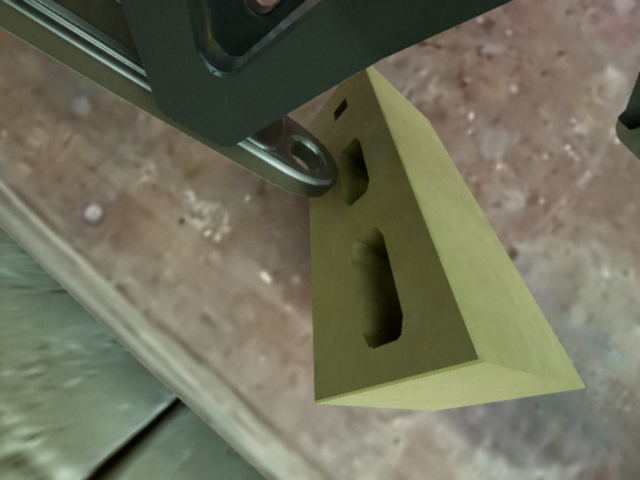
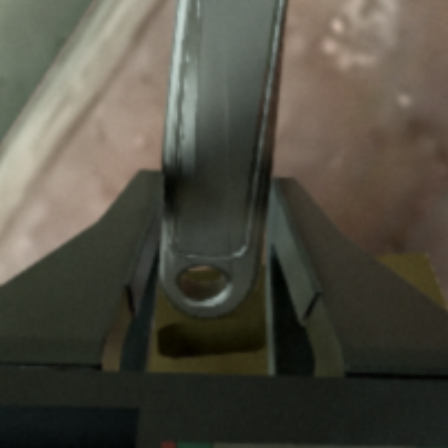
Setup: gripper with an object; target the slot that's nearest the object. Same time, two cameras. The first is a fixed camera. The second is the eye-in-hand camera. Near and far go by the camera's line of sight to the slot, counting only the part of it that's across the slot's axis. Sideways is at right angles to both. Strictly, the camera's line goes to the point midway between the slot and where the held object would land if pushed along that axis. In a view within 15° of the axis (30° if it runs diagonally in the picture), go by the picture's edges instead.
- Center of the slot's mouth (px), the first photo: (351, 170)
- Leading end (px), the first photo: (334, 181)
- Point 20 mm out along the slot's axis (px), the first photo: (294, 133)
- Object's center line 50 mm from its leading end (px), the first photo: (154, 67)
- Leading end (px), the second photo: (204, 312)
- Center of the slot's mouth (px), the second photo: (214, 337)
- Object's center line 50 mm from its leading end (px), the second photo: (220, 137)
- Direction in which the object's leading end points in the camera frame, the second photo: [-0.12, 0.84, 0.53]
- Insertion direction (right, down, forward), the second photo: [-0.04, 0.83, 0.55]
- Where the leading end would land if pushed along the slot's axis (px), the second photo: (204, 320)
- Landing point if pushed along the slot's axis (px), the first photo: (340, 185)
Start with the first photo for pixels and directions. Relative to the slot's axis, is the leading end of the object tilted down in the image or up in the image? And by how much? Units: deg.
Down, 1°
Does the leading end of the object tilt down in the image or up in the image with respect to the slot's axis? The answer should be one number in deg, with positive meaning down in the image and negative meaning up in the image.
1
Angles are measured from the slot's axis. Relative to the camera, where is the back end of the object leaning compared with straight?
Away from the camera
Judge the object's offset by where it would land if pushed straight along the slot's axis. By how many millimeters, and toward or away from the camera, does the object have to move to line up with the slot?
0.8 mm toward the camera.
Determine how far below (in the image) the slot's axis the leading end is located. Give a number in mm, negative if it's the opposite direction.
5.5
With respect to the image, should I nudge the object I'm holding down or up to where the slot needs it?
up
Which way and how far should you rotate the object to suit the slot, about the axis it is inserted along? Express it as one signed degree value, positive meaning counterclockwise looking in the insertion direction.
+5°
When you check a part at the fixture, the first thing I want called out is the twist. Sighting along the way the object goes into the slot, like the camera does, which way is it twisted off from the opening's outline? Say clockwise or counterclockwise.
clockwise
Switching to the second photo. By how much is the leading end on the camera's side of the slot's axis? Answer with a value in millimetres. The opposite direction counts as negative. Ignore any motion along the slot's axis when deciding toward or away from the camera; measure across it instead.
-5.1
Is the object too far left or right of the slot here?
left
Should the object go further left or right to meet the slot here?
right
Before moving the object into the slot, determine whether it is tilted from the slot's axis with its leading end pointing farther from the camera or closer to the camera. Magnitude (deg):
Closer, 1°
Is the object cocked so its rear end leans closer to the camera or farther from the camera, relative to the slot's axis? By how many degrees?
Farther, 1°
